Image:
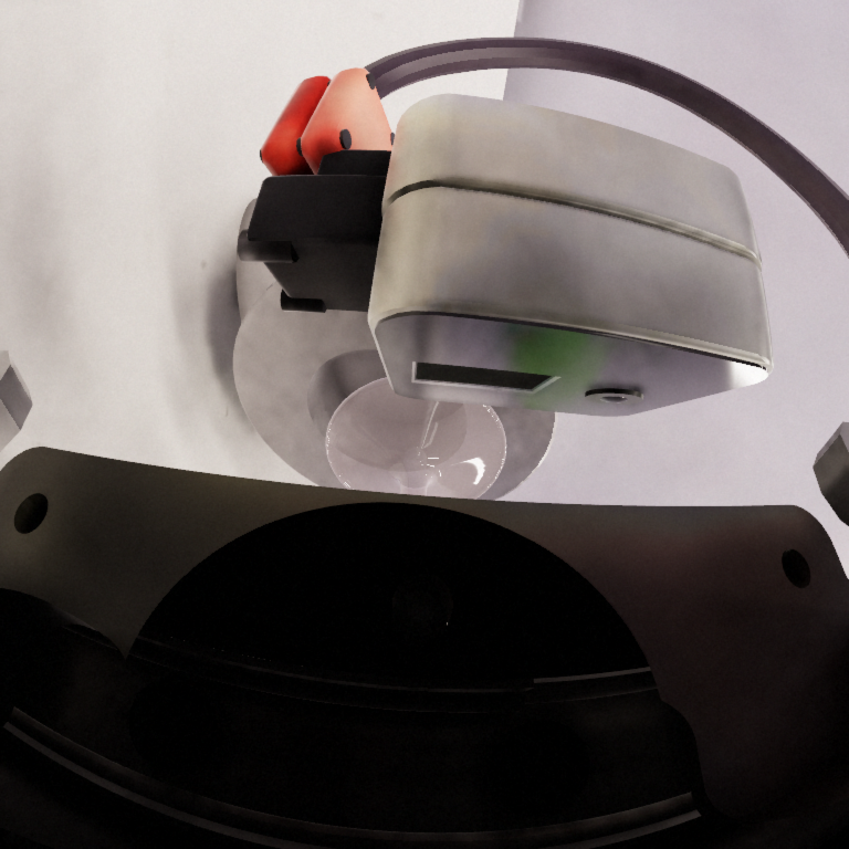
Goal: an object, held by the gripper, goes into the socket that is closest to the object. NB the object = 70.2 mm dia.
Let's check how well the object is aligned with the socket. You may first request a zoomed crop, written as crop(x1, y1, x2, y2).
crop(170, 180, 650, 660)
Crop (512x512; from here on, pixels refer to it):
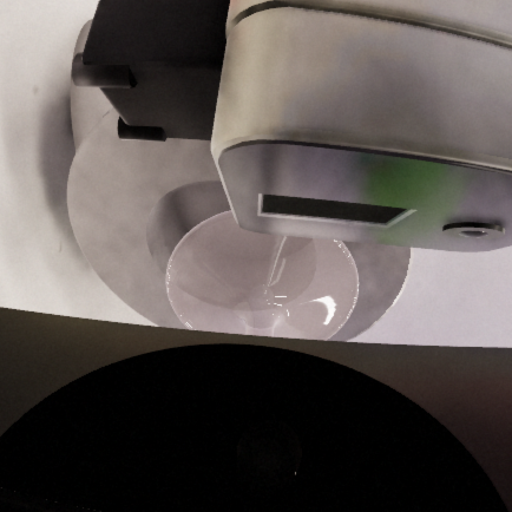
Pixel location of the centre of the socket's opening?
(228, 254)
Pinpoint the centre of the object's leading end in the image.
(262, 288)
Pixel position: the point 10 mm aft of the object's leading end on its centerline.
(260, 306)
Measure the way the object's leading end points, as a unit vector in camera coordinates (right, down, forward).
[0.02, -0.60, 0.80]
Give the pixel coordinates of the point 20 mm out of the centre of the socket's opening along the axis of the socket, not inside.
(216, 290)
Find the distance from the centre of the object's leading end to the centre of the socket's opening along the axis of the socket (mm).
19.0
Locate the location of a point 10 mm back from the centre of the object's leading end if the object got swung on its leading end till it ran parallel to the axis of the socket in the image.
(256, 309)
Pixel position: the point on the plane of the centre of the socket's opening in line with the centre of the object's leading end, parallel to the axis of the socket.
(270, 252)
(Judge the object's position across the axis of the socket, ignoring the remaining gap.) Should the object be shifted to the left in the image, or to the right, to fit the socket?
It should be shifted to the left.
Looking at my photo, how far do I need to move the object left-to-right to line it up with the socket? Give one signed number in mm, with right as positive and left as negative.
-16.0 mm
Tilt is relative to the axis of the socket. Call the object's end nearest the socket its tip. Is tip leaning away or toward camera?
away
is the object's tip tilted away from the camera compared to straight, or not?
yes
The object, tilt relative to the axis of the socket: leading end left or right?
left
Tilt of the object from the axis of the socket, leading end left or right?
left
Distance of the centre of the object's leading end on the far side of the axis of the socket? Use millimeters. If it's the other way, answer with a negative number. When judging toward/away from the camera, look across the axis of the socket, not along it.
-7.6
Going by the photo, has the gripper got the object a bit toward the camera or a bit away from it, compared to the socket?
A bit toward the camera, 7.6 mm.
